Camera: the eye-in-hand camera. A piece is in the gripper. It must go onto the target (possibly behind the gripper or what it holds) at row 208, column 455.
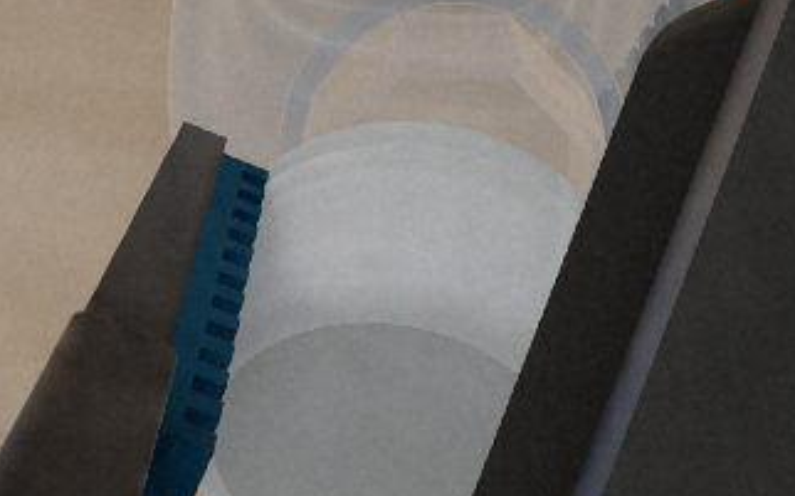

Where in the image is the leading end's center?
x=421, y=272
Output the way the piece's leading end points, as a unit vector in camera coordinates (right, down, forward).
[0.17, -0.62, 0.76]
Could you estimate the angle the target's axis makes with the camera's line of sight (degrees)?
19
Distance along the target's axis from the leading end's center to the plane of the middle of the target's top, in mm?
10.5 mm
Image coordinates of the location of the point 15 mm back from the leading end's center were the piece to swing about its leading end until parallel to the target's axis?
x=425, y=346
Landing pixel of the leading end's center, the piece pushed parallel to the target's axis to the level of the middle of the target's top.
x=418, y=228
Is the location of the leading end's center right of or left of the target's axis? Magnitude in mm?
3.3 mm left
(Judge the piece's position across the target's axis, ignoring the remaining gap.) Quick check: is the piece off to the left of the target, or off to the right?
It's off to the left.
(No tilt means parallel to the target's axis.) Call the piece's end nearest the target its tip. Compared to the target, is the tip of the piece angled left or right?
Right.
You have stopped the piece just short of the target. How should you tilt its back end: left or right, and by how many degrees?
Right, 9°
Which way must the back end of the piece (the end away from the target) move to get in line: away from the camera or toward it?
Toward it
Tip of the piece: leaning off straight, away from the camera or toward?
Toward
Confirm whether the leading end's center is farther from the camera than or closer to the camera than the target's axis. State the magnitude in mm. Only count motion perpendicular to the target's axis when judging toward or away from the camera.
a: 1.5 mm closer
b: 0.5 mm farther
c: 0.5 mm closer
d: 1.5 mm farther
d
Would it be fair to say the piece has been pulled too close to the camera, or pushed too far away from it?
pushed
